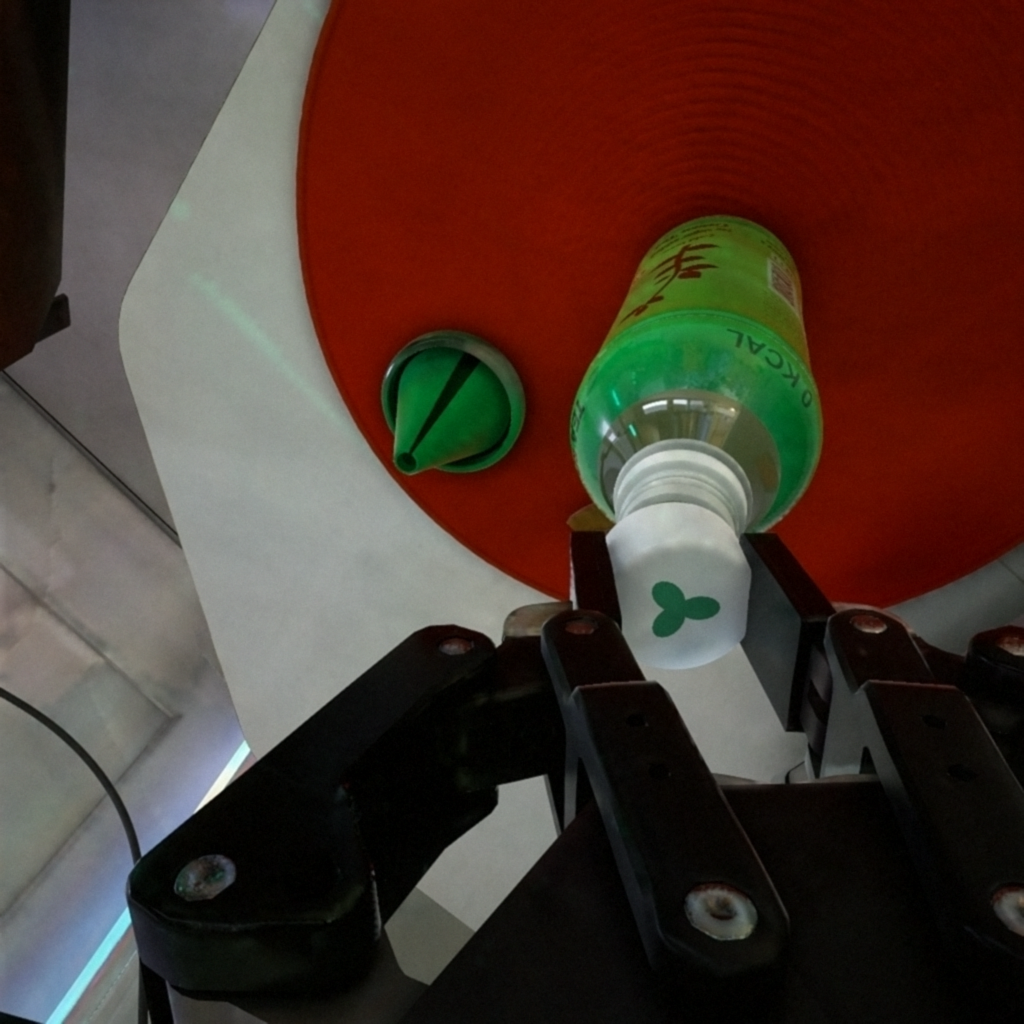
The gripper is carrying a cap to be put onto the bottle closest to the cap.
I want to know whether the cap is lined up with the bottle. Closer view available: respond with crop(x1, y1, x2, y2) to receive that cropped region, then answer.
crop(530, 450, 760, 680)
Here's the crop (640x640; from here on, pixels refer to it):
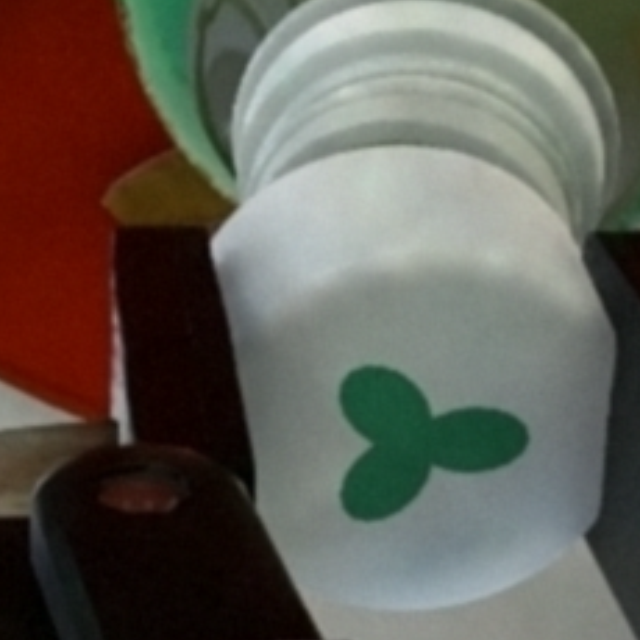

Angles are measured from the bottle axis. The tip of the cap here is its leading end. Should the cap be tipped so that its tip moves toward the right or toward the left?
Its tip should move toward the right.

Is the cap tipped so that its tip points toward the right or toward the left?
Its tip points toward the left.

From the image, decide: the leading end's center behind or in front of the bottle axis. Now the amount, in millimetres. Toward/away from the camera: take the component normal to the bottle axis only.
In front, 1.5 mm

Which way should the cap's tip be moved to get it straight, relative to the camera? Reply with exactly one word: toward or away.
toward

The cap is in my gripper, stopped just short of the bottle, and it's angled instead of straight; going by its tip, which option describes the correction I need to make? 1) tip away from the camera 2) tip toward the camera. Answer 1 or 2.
2

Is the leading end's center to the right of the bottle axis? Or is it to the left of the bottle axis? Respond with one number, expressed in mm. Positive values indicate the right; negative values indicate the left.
-0.8

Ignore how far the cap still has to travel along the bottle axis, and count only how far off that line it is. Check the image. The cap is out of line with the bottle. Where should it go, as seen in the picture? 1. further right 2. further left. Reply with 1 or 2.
1
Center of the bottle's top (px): [403, 259]
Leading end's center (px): [383, 321]
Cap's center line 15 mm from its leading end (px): [415, 431]
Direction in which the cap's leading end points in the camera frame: [0.01, -0.45, 0.89]
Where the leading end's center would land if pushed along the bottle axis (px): [396, 242]
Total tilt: 14°
